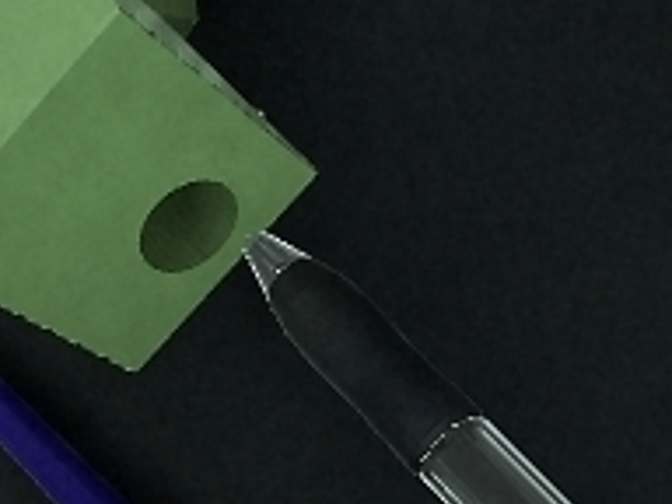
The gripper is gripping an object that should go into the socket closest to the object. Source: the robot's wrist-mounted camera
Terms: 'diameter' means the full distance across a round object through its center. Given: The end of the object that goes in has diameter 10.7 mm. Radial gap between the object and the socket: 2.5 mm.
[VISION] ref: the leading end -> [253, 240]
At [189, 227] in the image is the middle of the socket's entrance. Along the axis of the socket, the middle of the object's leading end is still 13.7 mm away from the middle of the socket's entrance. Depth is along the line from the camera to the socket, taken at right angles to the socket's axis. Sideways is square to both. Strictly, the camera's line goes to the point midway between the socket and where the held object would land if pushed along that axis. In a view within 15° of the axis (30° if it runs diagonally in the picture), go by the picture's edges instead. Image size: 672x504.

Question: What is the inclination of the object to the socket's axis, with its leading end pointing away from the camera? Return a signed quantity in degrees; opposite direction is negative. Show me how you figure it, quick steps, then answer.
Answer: Leading end at [253, 240]
30 mm back along its center line: [397, 391]
If it were straight, that would be at [385, 386]
The difference has a component of 12.3 px farther from the camera
At about 4.48 px/mm, that's 12.3 / 4.48 = 2.7 mm
Its rear end leans asin(2.7 / 30) = 5° that way, so its leading end points closer to the camera
Answer: -5
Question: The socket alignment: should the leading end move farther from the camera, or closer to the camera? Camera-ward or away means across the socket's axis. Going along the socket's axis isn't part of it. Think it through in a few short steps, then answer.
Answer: Leading end at [253, 240], socket at [189, 227]
Gap along the axis ≈ 13.7 mm
Pushed straight in, it lands at [203, 184]
Its miss has a component of 23.0 px closer to the camera
Scale that way ≈ 4.98 px/mm
Offset = 23.0 / 4.98 = 4.6 mm
Answer: Farther
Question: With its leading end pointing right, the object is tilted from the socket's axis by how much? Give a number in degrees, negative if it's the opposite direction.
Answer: -1
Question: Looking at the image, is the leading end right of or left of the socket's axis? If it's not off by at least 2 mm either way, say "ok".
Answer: Right
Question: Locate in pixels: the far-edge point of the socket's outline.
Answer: [214, 255]
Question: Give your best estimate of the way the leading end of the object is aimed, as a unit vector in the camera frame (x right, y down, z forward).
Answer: [-0.60, -0.59, 0.55]
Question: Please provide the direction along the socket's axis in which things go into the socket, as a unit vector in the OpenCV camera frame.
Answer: [-0.55, -0.56, 0.62]
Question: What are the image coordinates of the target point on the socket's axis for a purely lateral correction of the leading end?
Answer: [237, 284]
